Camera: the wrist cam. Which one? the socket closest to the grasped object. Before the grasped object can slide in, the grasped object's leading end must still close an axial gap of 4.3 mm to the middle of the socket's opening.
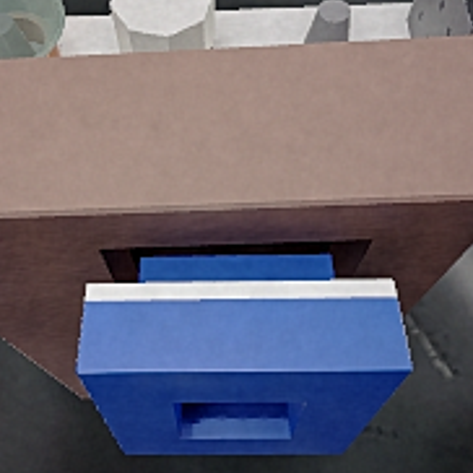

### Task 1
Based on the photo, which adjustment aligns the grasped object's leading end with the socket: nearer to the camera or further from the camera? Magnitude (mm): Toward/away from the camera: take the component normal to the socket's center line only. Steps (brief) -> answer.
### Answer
Leading end at (232, 301), socket at (232, 294)
Gap along the axis ≈ 4.3 mm
Pushed straight in, it lands at (231, 280)
Its miss has a component of 13.9 px nearer to the camera
Scale that way ≈ 1.93 px/mm
Offset = 13.9 / 1.93 = 7.2 mm
Answer: further, 7.2 mm

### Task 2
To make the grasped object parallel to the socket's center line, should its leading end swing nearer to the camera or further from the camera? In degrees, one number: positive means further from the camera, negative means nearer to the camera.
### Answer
-9
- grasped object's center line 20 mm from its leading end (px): (236, 404)
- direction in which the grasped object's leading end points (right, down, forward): [0.00, -0.86, 0.50]
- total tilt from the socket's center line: 9°
